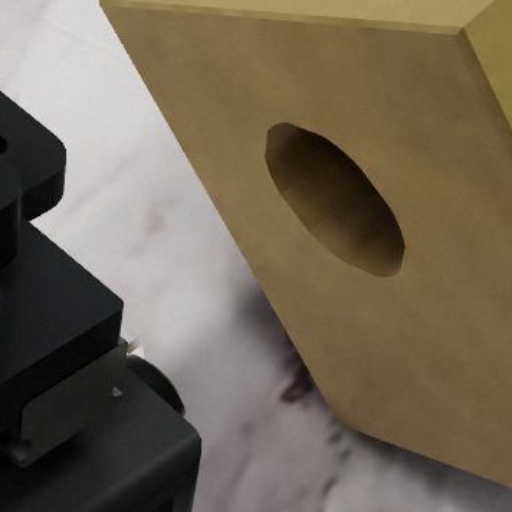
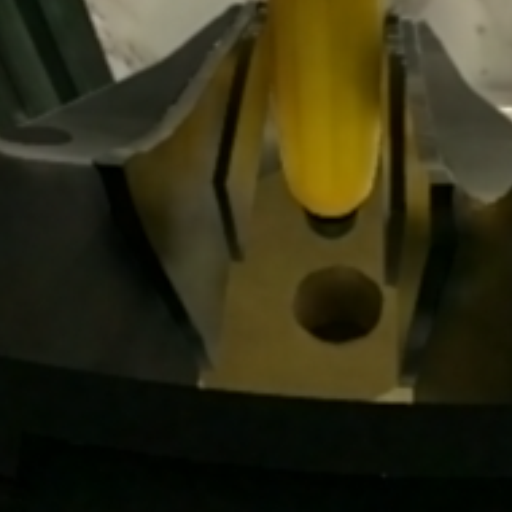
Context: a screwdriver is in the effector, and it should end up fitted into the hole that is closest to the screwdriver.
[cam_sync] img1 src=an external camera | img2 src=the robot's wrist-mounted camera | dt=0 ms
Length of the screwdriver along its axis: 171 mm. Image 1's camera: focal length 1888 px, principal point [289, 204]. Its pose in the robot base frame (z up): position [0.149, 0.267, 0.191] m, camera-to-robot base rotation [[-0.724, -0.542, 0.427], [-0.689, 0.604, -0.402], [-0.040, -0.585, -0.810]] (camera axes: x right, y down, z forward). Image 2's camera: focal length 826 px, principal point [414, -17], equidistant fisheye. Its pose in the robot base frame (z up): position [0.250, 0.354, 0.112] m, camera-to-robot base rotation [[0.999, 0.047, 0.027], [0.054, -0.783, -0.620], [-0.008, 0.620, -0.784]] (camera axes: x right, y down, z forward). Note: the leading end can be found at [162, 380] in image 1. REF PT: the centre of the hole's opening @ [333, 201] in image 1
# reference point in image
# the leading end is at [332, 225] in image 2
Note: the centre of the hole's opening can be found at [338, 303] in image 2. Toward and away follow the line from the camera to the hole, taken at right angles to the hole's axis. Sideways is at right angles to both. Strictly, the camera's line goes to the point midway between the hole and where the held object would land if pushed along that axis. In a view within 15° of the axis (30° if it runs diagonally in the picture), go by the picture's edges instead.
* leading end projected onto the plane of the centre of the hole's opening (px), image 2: [335, 292]
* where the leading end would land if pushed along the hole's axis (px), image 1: [339, 221]
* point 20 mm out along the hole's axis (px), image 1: [213, 307]

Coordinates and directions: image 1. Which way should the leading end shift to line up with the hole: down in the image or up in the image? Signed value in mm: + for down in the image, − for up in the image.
-2.3
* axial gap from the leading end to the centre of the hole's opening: 29.5 mm
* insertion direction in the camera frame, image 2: [-0.05, 0.78, 0.62]
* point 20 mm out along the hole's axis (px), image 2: [336, 260]

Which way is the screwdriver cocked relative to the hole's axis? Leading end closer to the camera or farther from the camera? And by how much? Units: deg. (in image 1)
closer, 0.8 deg
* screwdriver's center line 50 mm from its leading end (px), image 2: [326, 59]

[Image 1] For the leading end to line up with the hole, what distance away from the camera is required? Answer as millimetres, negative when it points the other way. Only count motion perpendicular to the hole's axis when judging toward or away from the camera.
-2.5

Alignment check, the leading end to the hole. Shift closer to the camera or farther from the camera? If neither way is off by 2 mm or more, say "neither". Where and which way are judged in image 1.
closer
